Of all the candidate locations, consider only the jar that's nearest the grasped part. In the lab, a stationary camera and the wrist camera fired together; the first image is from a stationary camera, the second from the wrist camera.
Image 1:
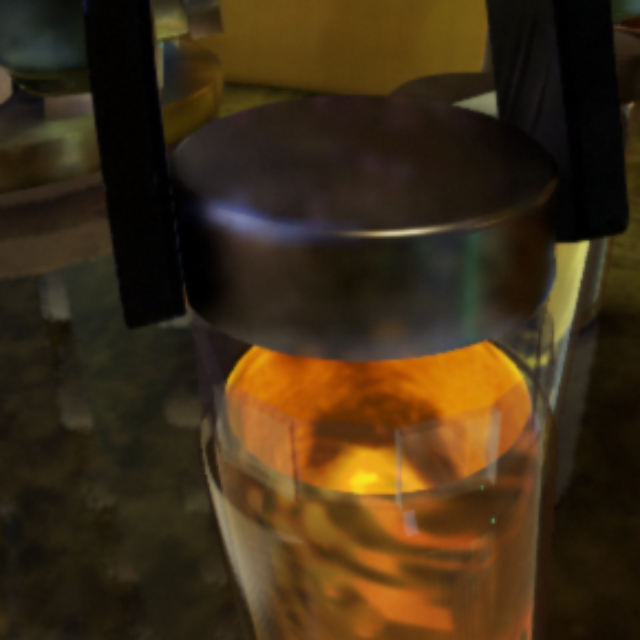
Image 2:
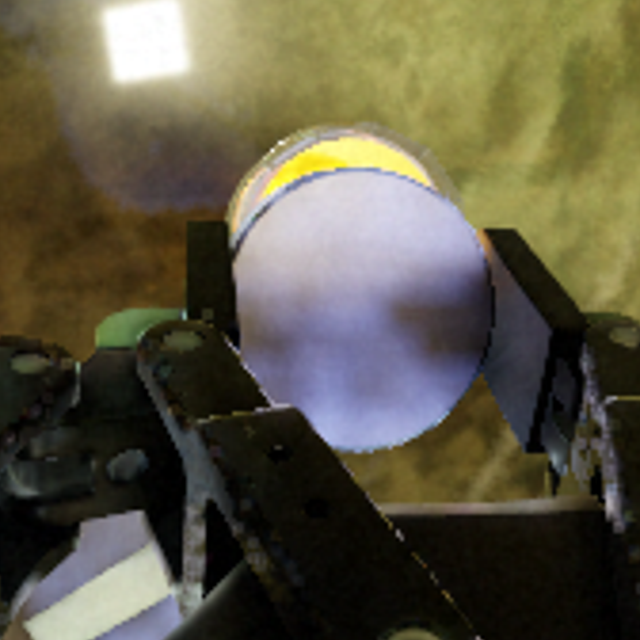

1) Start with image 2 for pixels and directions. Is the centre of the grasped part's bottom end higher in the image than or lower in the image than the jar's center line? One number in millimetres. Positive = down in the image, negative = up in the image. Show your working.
Leading end at (348, 303), jar at (357, 236)
Gap along the axis ≈ 2.2 mm
Pushed straight on, it lands at (346, 303)
Its miss has a component of 66.3 px down in the image
Scale that way ≈ 5.83 px/mm
Offset = 66.3 / 5.83 = 11.4 mm
Answer: 11.4
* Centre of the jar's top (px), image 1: (376, 321)
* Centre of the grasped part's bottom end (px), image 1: (365, 254)
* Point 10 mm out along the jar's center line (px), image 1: (379, 236)
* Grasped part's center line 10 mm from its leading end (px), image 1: (367, 174)
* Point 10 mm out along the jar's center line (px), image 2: (365, 234)
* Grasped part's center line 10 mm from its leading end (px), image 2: (356, 305)
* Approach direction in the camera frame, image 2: [0.03, 0.10, 0.99]
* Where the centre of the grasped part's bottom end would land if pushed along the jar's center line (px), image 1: (364, 271)
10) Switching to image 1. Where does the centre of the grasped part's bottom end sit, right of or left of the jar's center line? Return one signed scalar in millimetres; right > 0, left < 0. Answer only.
-1.5
